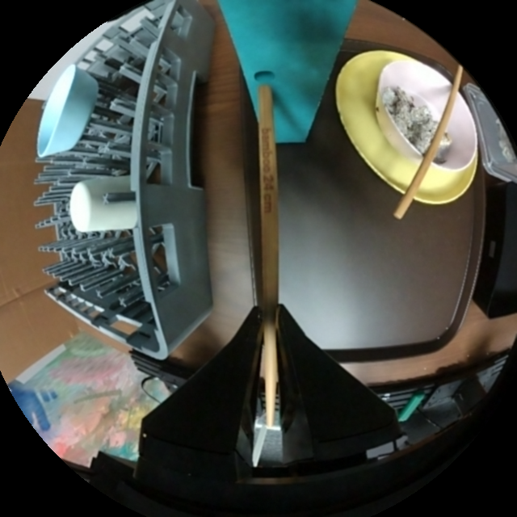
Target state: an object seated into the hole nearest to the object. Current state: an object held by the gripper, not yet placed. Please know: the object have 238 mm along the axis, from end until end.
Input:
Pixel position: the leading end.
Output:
(264, 87)

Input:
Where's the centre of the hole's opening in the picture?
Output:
(264, 76)

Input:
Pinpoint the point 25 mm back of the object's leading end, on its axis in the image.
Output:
(266, 124)

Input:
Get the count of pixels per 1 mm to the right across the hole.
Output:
2.0

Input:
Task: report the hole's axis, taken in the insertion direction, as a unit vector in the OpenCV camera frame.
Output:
[-0.05, -0.97, -0.25]

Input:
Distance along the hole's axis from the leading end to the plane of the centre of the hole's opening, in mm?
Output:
1.4 mm

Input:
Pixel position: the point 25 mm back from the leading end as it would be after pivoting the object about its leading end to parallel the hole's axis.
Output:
(267, 125)

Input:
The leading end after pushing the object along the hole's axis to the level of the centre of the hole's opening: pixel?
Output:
(264, 85)

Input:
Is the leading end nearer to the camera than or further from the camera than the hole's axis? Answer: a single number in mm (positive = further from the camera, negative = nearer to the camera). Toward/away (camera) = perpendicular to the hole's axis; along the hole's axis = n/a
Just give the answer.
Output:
8.5

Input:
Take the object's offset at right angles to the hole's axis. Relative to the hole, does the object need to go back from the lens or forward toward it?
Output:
Forward toward the lens, 8.5 mm.

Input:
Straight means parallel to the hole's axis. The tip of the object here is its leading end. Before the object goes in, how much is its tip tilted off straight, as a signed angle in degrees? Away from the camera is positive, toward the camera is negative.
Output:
+3°

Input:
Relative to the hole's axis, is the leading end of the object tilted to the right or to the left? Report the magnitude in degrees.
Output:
1° right
